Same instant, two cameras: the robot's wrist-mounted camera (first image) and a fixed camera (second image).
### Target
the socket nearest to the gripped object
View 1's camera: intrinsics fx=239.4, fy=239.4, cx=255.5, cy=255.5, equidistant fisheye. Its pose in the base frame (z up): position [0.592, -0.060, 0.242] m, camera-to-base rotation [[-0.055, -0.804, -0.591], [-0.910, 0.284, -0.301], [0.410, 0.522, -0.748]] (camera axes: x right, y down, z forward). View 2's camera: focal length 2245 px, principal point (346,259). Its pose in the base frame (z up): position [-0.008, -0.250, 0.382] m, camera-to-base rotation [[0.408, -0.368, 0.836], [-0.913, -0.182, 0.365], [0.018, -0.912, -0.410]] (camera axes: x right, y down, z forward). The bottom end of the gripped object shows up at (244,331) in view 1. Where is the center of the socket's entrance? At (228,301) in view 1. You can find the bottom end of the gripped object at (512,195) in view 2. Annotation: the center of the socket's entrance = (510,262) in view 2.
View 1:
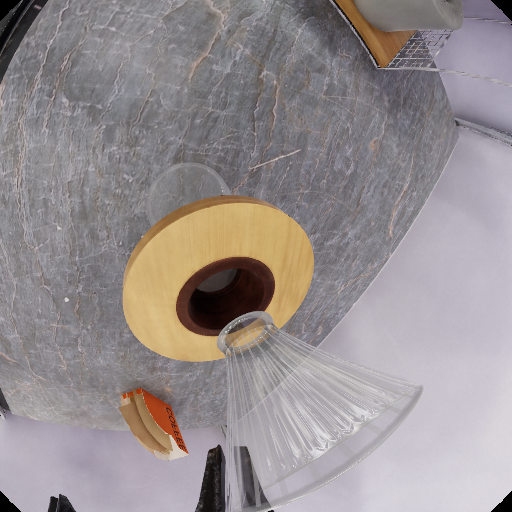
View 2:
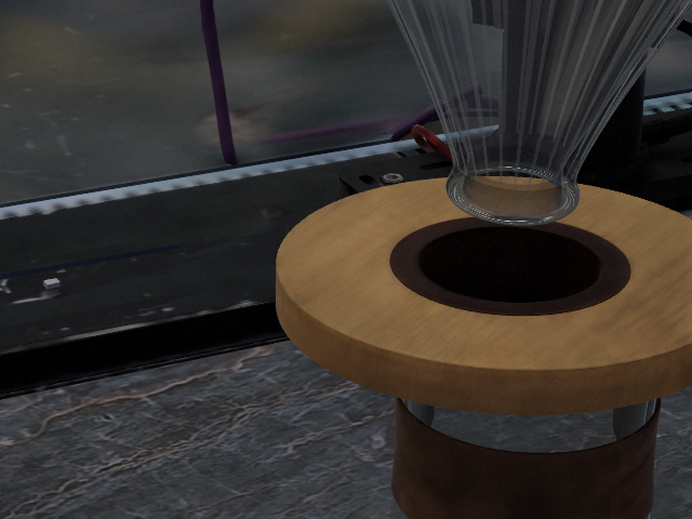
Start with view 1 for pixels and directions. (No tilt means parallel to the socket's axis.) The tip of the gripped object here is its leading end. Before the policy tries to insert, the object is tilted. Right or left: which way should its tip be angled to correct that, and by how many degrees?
Right, 3 degrees
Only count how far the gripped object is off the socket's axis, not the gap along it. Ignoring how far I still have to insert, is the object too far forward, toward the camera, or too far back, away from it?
It's too far back.
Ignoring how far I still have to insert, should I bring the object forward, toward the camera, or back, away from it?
I should bring it forward.
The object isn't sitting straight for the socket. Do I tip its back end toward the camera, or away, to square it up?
Toward
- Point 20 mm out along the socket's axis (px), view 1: (240,326)
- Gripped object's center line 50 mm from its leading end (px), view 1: (295,409)
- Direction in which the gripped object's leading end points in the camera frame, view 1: [-0.47, -0.55, 0.69]
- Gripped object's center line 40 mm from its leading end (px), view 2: (527,49)
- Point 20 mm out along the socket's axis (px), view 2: (513,190)
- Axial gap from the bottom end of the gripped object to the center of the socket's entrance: 20.7 mm
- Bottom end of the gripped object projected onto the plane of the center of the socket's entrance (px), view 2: (508,271)
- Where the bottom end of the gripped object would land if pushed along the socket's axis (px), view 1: (231,306)
